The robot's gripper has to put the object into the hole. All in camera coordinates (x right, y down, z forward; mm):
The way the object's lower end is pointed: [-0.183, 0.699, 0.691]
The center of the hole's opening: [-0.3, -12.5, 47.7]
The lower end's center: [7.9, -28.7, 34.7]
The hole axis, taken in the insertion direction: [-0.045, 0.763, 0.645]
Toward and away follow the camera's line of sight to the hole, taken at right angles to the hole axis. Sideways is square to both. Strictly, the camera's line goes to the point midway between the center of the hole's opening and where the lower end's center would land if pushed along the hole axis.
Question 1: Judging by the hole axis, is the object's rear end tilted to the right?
Yes
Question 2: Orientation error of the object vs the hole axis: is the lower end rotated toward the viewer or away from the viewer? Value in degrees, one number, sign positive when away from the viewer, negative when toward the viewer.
4
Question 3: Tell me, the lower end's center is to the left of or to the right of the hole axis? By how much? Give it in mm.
Right, 7.2 mm
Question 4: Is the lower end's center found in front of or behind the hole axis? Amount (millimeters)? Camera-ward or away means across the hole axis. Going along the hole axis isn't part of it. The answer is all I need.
Behind, 1.2 mm
